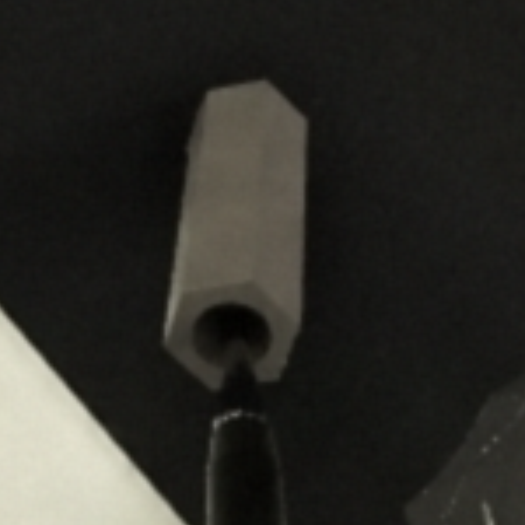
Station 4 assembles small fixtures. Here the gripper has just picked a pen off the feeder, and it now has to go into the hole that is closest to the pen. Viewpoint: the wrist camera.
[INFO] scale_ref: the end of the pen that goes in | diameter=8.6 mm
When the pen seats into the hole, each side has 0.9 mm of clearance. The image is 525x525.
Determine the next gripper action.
Swing the pen's back end 3.9° left, pivoting on its leading end. Move the pen 1 mm left and 2 mm farther from the camera. Then guide it straight in.

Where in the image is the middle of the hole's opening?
(231, 336)

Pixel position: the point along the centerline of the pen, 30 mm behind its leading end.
(244, 490)

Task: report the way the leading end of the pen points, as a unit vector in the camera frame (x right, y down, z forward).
[-0.03, -0.56, 0.83]

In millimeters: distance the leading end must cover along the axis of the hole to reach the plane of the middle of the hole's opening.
5 mm

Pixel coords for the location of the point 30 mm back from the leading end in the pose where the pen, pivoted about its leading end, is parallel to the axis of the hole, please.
(226, 492)

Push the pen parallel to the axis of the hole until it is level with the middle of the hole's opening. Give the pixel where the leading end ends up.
(239, 323)
